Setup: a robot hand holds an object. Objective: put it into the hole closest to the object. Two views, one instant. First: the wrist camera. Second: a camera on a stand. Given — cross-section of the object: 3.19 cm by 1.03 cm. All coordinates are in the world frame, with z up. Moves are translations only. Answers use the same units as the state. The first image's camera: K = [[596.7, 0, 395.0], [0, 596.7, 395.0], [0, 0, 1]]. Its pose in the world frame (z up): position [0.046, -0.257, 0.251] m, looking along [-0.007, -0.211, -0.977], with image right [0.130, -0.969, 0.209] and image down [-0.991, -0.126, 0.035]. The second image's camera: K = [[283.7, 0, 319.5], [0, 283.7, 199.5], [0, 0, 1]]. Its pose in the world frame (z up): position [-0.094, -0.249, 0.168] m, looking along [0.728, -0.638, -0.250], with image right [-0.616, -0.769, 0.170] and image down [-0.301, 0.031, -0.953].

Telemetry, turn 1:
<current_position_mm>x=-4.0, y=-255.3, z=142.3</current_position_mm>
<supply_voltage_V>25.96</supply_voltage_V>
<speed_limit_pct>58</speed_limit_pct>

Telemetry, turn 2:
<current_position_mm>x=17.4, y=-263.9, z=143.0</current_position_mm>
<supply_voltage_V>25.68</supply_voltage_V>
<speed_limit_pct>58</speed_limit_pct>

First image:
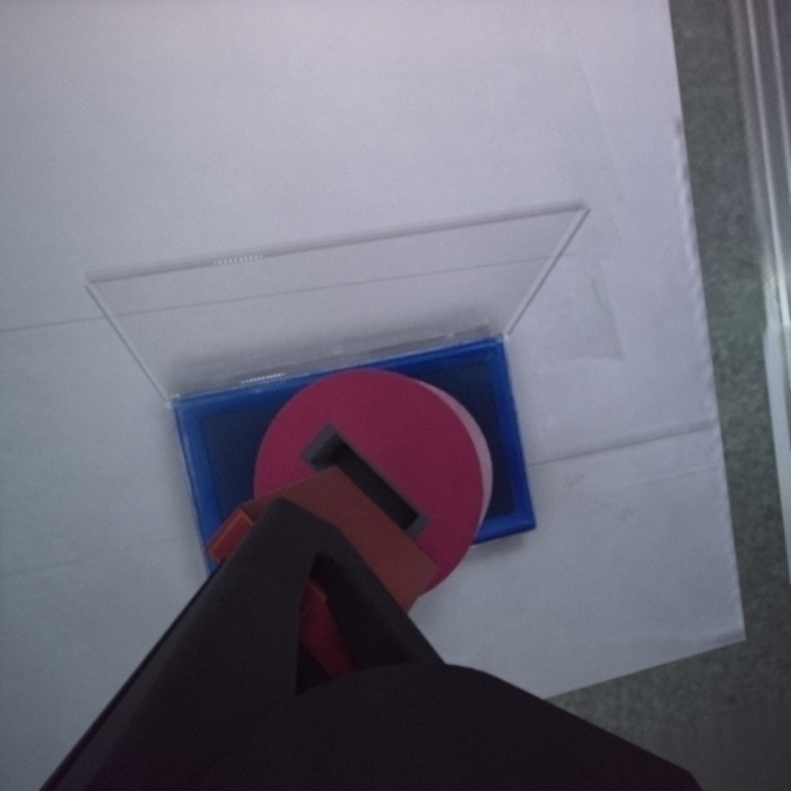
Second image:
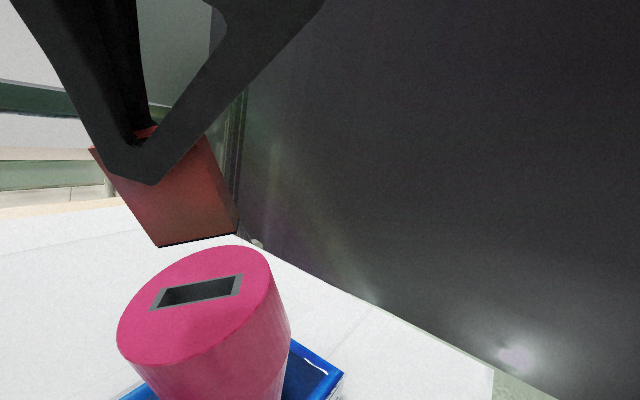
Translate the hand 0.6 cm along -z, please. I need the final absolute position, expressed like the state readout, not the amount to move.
x=17.4, y=-263.9, z=137.0
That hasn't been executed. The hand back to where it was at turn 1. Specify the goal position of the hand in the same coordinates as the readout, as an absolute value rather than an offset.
x=-4.0, y=-255.3, z=142.3
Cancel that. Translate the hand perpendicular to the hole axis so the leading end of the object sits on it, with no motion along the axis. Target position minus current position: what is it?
x=4.6, y=9.9, z=-4.7
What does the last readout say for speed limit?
58%
